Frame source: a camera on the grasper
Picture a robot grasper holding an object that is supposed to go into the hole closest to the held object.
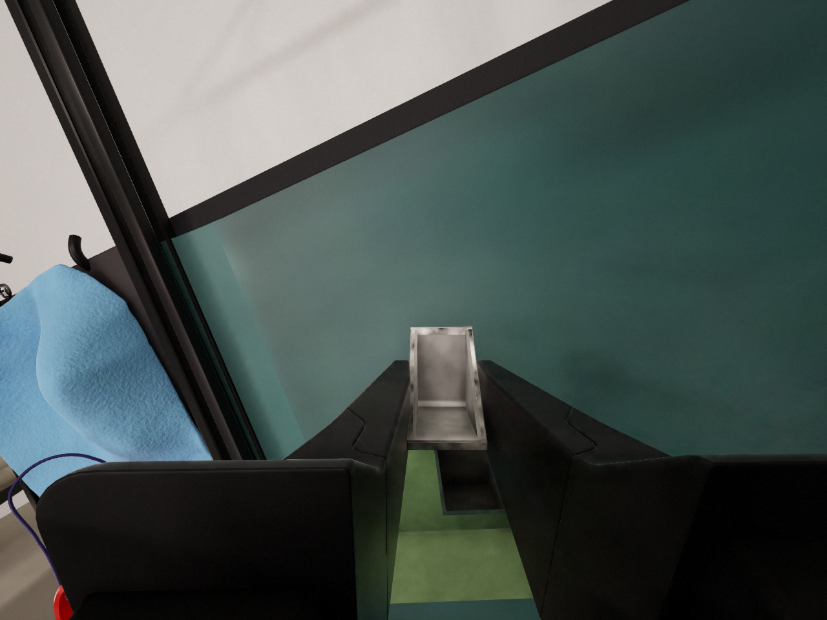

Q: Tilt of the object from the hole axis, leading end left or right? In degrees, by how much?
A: Right, 0.7°
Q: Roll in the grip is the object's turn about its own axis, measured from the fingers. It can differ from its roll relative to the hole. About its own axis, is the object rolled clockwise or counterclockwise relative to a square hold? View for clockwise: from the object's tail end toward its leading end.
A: Clockwise
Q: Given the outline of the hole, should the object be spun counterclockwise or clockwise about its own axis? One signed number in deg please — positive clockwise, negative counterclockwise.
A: -2.8
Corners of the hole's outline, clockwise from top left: (436, 446), (489, 444), (514, 508), (445, 510)
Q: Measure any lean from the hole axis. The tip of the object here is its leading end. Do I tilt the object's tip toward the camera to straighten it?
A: No.
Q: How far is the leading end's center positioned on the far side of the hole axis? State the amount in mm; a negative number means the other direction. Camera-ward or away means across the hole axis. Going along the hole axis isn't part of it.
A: -16
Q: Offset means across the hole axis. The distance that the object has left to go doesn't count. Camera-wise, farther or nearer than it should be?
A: Nearer
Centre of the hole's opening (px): (470, 473)
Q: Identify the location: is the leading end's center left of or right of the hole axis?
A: Left
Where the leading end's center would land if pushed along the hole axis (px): (444, 507)
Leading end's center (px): (443, 430)
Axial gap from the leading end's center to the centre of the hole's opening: 24 mm
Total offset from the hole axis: 18 mm
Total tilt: 12.4°
